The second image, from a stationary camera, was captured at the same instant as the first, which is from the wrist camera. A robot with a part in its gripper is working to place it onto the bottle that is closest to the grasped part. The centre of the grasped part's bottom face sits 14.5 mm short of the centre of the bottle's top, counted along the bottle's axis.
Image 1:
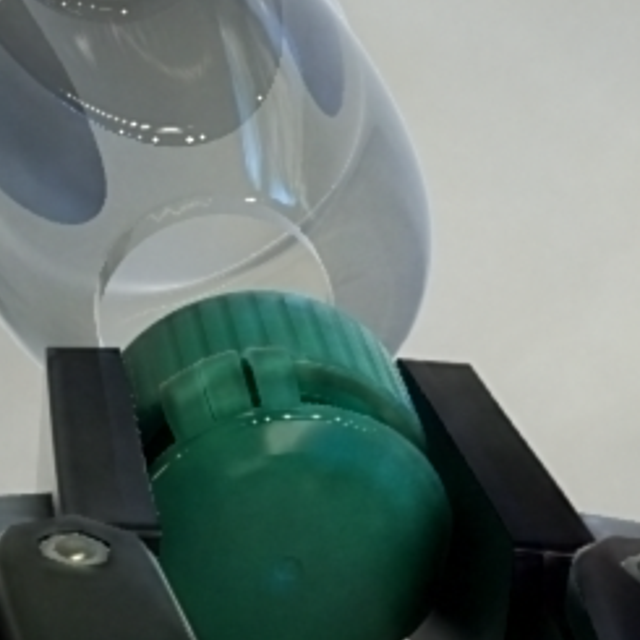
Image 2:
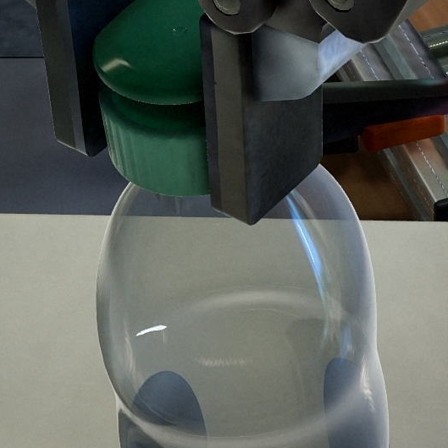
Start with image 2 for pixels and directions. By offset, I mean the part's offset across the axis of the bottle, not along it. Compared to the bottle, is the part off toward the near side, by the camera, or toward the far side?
Toward the near side, 5.8 mm.
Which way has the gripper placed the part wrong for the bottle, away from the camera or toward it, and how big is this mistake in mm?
Toward the camera, 5.8 mm.
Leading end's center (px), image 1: [247, 428]
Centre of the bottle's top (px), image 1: [209, 301]
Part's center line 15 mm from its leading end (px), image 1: [274, 519]
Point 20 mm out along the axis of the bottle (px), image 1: [240, 402]
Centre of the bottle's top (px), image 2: [217, 174]
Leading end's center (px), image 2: [197, 135]
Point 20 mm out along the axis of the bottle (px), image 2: [204, 86]
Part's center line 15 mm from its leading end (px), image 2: [185, 65]
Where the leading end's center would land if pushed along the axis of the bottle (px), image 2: [206, 198]
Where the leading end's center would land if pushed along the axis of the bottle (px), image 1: [224, 354]
